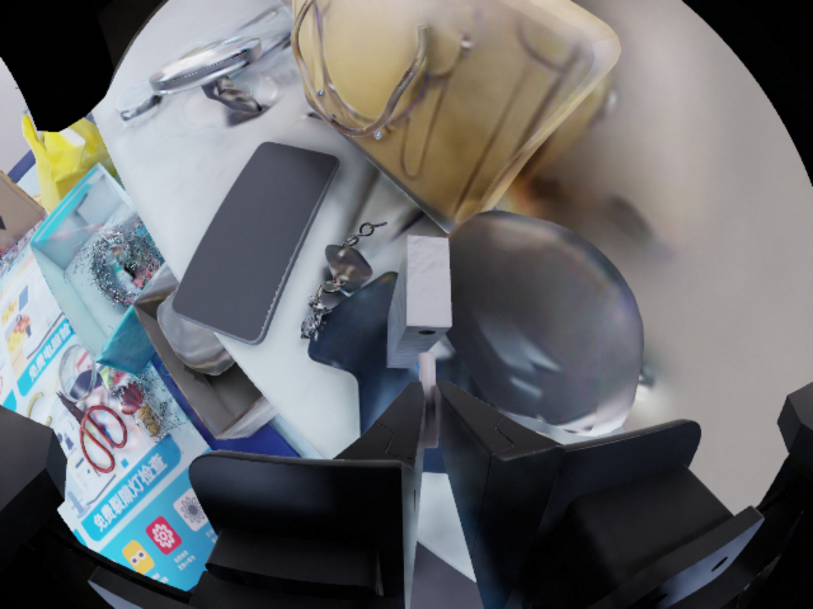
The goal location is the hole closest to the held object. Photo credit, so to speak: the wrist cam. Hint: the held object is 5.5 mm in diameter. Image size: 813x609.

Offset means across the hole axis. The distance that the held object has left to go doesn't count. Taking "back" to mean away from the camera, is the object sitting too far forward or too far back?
too far back

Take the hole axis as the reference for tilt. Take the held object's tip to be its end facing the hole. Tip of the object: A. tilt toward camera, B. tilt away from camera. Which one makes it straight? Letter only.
A

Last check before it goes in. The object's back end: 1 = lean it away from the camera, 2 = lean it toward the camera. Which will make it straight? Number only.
1

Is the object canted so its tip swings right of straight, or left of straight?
Left

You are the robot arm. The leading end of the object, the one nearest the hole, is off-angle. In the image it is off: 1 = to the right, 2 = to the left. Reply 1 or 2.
2

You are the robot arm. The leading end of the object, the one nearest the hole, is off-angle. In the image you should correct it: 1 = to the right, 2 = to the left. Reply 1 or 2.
1
